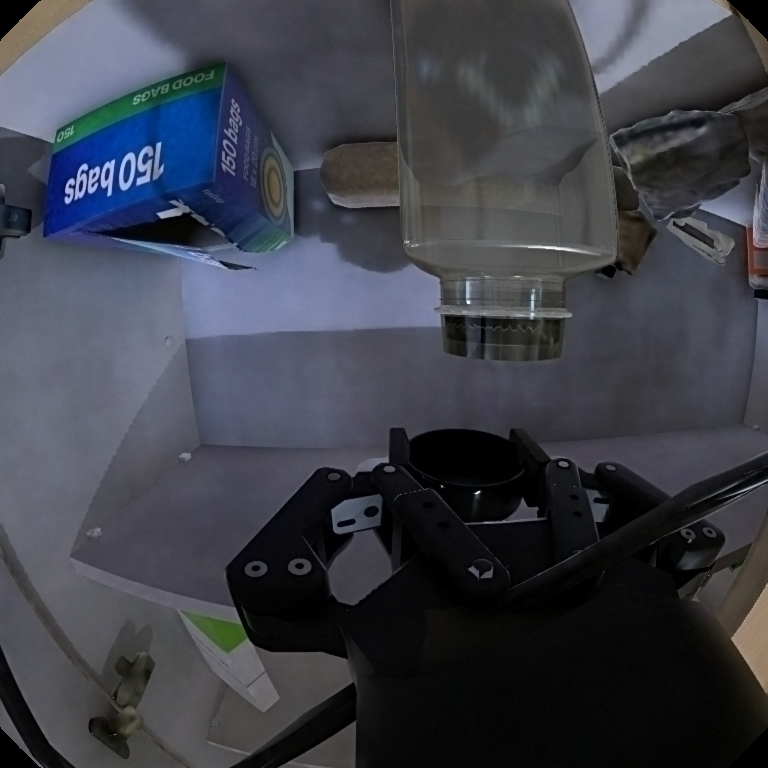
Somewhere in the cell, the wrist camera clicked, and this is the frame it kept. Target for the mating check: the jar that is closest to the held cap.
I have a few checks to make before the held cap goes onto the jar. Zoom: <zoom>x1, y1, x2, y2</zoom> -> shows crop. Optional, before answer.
<zoom>300, 220, 630, 550</zoom>
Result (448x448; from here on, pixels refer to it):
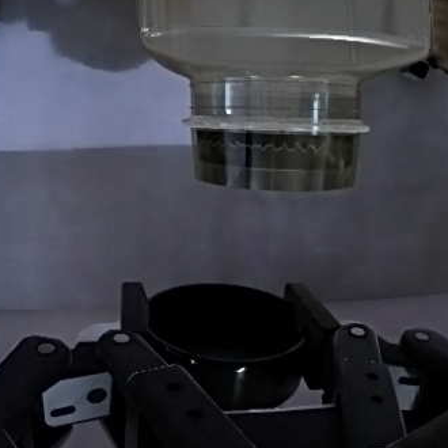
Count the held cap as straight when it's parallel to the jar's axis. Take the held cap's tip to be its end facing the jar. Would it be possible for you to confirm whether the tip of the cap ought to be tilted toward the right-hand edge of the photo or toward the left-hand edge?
It ought to be tilted toward the left-hand edge.
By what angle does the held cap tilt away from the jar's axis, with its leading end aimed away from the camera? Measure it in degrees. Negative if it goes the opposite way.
-2
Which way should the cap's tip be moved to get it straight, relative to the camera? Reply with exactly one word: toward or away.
away
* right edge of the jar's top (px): [354, 181]
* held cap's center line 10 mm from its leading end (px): [222, 343]
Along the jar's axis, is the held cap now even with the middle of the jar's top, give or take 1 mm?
no
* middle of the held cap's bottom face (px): [225, 316]
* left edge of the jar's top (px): [194, 175]
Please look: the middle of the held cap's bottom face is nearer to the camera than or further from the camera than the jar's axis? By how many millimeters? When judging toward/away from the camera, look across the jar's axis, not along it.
Unclear from this view: probably between 8 mm nearer and 4 mm further. I'd look again from closer, or from another side.
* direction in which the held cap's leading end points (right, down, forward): [0.02, -0.96, -0.28]
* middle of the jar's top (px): [274, 178]
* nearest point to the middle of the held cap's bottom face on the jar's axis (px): [266, 310]
